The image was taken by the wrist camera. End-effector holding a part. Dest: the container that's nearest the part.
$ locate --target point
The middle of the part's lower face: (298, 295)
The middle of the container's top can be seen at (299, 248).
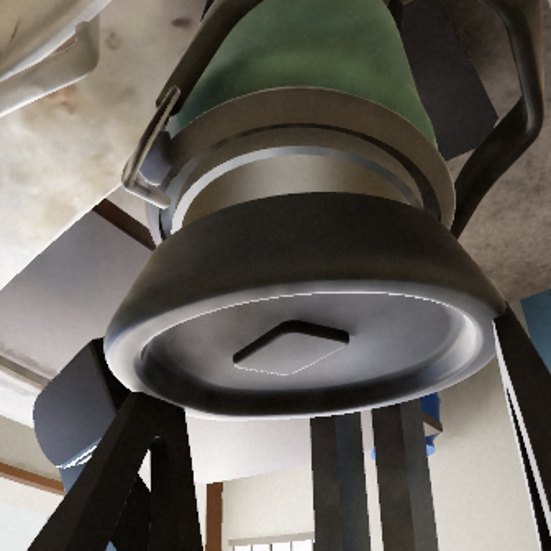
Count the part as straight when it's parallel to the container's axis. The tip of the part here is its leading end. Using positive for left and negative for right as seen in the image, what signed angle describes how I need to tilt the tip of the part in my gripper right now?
-3°
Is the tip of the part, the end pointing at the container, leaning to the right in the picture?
No
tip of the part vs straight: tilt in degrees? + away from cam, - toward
-7°
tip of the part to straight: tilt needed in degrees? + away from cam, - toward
+7°
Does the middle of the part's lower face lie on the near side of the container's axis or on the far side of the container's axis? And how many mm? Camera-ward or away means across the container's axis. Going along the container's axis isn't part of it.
7.0 mm to the near side
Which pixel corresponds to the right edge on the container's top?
(426, 248)
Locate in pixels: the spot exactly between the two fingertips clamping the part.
(311, 353)
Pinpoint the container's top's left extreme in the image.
(172, 250)
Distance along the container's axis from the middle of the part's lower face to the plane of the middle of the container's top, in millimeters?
20.0 mm
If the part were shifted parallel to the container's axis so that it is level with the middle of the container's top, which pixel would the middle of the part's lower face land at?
(298, 230)
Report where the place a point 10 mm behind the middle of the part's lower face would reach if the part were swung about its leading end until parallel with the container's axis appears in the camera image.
(299, 332)
